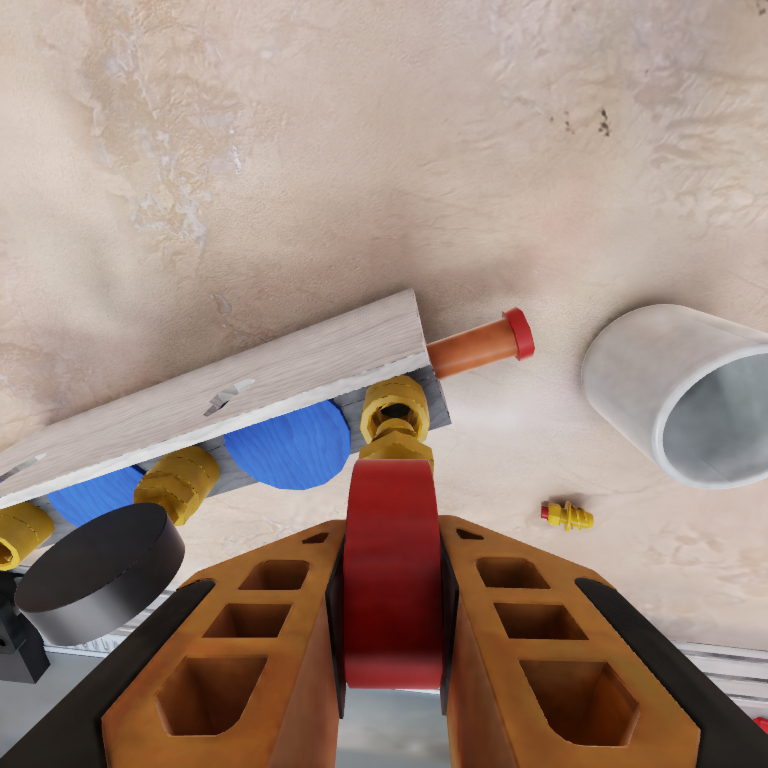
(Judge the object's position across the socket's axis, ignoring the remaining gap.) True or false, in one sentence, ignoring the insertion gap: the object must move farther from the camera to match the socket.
True, it must move farther from the camera.
